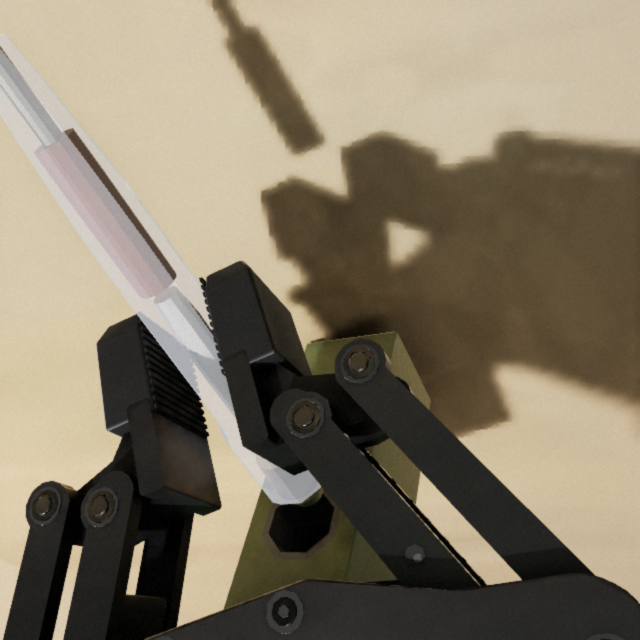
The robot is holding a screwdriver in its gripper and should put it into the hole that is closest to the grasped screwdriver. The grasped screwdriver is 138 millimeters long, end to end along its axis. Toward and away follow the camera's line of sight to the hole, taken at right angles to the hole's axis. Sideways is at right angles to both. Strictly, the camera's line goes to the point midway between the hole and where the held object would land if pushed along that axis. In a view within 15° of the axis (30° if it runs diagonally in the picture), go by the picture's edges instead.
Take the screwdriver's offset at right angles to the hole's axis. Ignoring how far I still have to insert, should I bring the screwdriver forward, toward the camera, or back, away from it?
I should bring it back.
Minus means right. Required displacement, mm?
4.5 mm
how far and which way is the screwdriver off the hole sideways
4.5 mm right
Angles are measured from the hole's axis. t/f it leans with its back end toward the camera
false
